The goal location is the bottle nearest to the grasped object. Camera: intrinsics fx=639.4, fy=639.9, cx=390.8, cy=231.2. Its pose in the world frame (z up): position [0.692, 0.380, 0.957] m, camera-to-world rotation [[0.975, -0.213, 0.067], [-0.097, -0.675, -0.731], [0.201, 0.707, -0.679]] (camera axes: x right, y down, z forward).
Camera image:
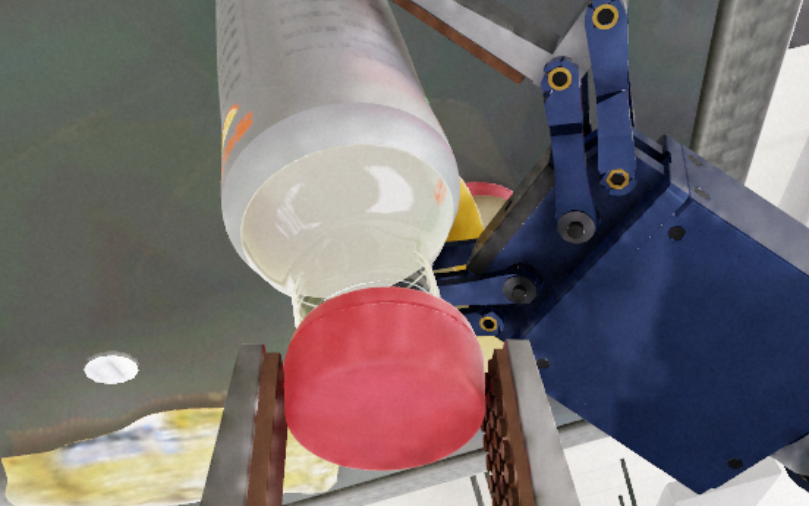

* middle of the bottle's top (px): [371, 325]
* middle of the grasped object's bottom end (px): [383, 346]
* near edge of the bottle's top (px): [361, 281]
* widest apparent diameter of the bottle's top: 141 px
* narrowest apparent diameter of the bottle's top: 81 px
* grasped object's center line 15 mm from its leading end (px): [385, 409]
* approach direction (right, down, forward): [-0.20, -0.71, 0.68]
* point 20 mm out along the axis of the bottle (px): [390, 410]
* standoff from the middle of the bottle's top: 6 mm
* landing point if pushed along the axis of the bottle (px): [378, 324]
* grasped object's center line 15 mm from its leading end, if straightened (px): [398, 411]

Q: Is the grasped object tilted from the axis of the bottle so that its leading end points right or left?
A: right

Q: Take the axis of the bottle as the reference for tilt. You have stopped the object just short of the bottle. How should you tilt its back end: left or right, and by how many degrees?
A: Right, 8.7°

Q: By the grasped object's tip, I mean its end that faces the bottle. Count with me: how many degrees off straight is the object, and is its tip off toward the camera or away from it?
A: 6.2 degrees, away from the camera.

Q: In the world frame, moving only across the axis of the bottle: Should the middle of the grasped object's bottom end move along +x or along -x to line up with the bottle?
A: -x

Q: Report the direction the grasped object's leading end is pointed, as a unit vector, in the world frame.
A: [0.15, -0.11, -0.98]

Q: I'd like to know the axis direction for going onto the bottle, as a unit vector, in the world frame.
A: [0.00, 0.00, -1.00]
